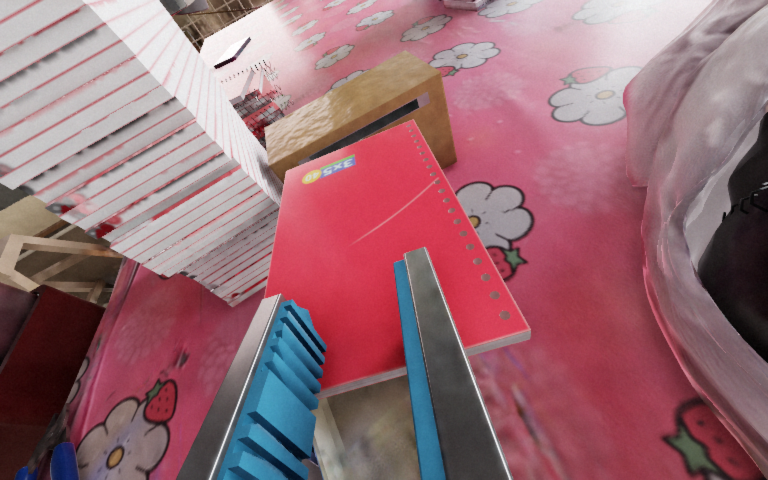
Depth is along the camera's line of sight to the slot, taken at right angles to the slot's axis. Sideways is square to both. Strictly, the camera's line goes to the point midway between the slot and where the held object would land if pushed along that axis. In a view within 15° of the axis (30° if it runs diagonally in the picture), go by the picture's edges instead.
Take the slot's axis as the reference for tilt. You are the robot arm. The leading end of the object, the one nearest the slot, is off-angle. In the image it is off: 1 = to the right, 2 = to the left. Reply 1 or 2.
1
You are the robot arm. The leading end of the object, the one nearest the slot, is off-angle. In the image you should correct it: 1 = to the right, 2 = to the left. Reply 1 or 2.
2
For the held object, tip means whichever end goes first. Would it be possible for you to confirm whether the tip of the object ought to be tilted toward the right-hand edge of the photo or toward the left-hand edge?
It ought to be tilted toward the left-hand edge.
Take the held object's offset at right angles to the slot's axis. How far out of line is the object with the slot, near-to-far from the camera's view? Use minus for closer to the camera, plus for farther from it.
-9.9 mm
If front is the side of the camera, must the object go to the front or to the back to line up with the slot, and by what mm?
To the back, 9.9 mm.
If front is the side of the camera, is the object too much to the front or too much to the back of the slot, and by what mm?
Too much to the front, 9.9 mm.
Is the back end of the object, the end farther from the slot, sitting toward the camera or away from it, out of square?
Toward the camera
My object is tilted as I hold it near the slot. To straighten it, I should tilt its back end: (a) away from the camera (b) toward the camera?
a
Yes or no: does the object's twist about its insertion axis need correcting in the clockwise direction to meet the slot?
No
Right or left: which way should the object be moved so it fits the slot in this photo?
right
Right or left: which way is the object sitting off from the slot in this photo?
left
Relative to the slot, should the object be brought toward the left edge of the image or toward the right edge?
It should be brought toward the right edge.
